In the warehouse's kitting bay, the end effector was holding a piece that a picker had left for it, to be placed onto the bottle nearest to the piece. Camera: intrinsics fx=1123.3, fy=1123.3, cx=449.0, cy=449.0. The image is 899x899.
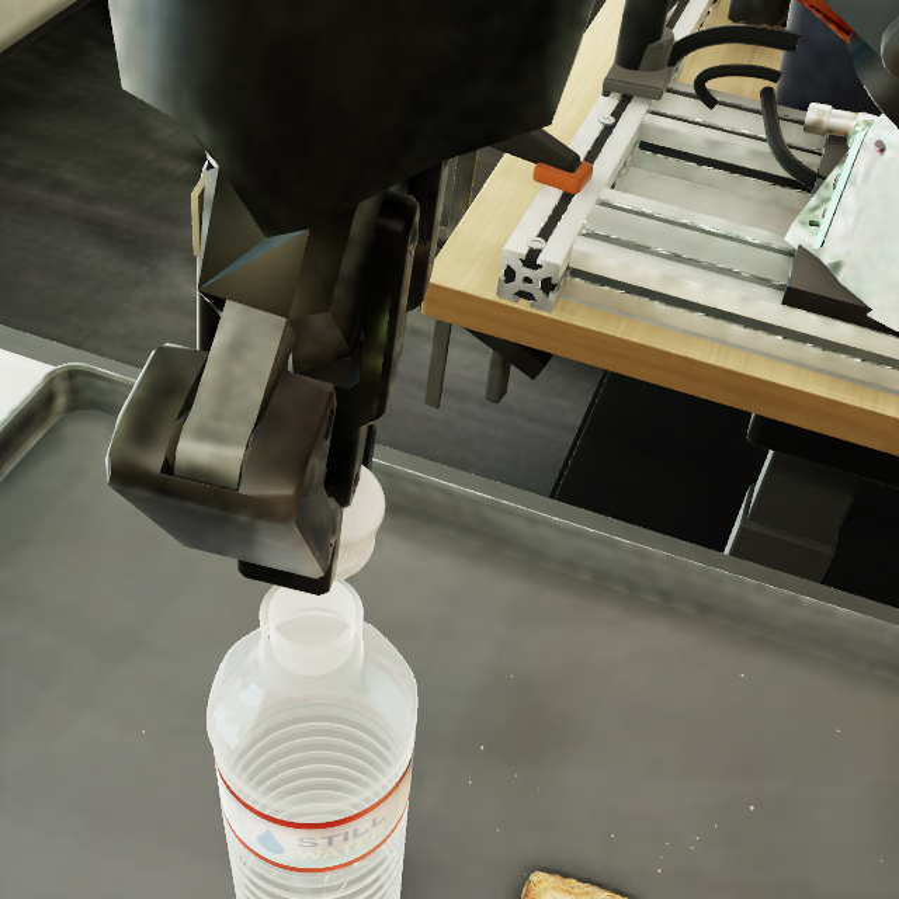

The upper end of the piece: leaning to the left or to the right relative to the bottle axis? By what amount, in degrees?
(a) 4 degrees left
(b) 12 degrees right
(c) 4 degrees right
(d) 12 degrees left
b
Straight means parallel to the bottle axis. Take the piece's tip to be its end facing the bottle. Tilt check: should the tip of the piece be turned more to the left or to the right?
right
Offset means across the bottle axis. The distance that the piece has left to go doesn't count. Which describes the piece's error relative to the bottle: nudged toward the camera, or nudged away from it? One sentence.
It's nudged away from the camera.
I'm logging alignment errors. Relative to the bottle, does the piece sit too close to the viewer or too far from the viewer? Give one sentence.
It sits too far from the viewer.
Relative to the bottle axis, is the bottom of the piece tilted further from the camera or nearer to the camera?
Further
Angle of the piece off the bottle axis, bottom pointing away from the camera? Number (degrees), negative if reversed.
8
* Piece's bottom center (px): [318, 533]
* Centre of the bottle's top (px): [312, 609]
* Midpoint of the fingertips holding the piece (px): [307, 527]
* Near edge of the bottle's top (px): [312, 645]
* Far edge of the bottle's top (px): [311, 574]
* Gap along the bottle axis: 28.2 mm
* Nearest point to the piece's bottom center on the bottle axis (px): [310, 537]
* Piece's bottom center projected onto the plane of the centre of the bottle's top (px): [319, 604]
